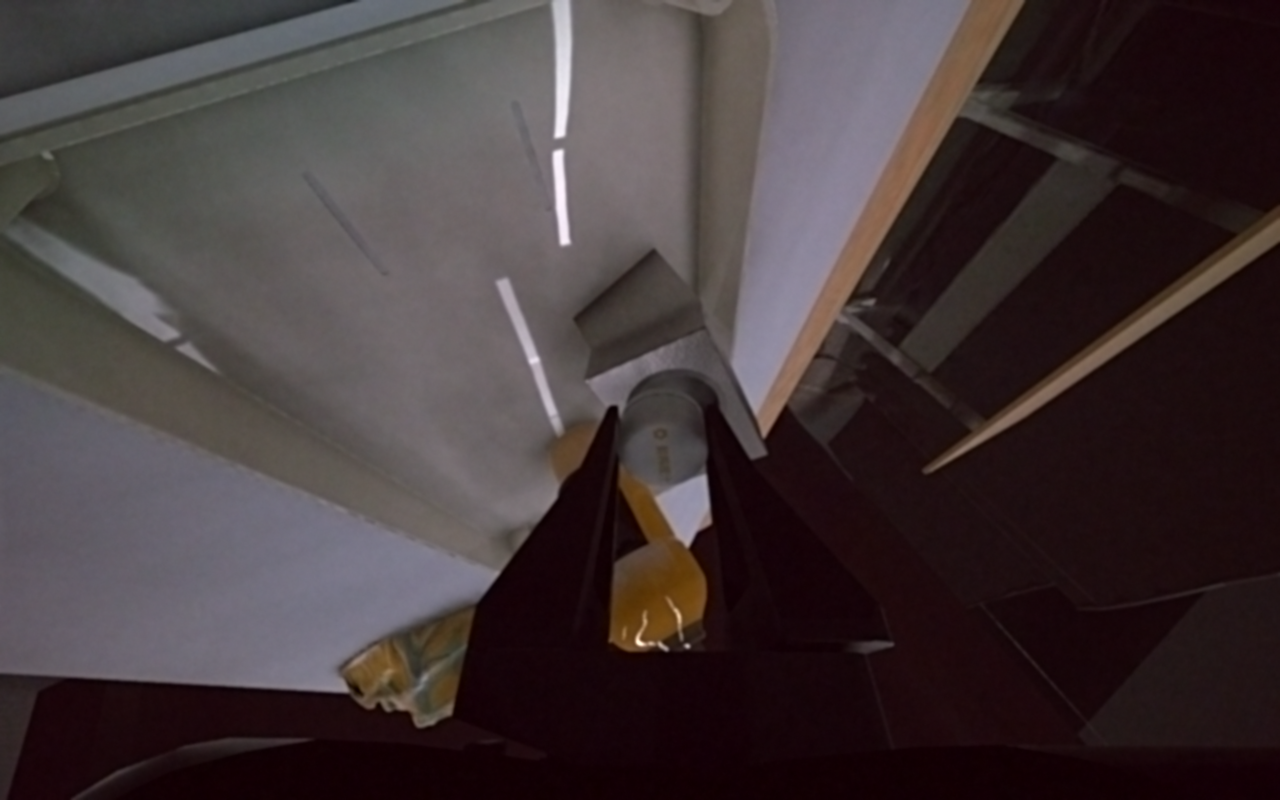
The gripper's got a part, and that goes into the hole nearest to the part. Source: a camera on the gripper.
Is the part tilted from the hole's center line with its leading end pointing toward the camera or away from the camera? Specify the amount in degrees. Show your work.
If it were straight, the part would be seen about 42° from end-on
It's seen about 36° from end-on
Its back end leans 42 - 36 = 6° toward the camera, so its leading end points away from the camera
Answer: Away, 6 degrees
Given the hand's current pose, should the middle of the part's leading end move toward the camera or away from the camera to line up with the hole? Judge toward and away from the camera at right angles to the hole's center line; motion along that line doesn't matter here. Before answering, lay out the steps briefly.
Leading end at (661, 423), hole at (676, 410)
Gap along the axis ≈ 16.4 mm
Pushed straight in, it lands at (660, 396)
Its miss has a component of 15.1 px toward the camera
Scale that way ≈ 1.89 px/mm
Offset = 15.1 / 1.89 = 8.0 mm
Answer: Away
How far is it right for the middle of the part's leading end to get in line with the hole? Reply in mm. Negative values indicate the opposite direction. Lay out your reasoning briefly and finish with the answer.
Leading end at (661, 423), hole at (676, 410)
Gap along the axis ≈ 16.4 mm
Pushed straight in, it lands at (660, 396)
Its miss has a component of 14.4 px left
Scale that way ≈ 2.43 px/mm
Offset = 14.4 / 2.43 = 5.9 mm
Answer: 5.9
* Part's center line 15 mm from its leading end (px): (662, 448)
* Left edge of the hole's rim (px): (632, 412)
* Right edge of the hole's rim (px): (720, 408)
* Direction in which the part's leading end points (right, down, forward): [0.01, -0.54, 0.84]
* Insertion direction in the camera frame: [0.03, -0.62, 0.78]
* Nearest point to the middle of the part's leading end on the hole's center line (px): (677, 437)
